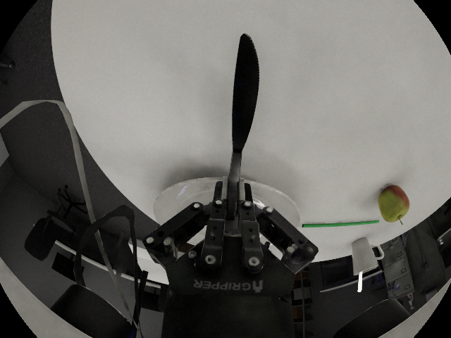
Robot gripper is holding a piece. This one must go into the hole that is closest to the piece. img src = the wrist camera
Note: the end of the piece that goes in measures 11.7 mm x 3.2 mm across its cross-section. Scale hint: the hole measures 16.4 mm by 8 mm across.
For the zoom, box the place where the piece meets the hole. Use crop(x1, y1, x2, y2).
crop(170, 160, 270, 260)
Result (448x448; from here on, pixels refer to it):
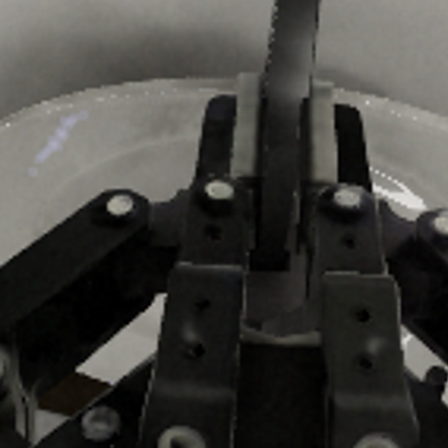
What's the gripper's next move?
It's lined up and straight, so push it straight in.
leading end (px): (263, 258)
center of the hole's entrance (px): (262, 259)
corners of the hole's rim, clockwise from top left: (236, 247), (290, 249), (290, 272), (235, 270)
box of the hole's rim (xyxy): [235, 247, 290, 272]
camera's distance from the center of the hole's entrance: 23.7 cm
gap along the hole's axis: 2 mm
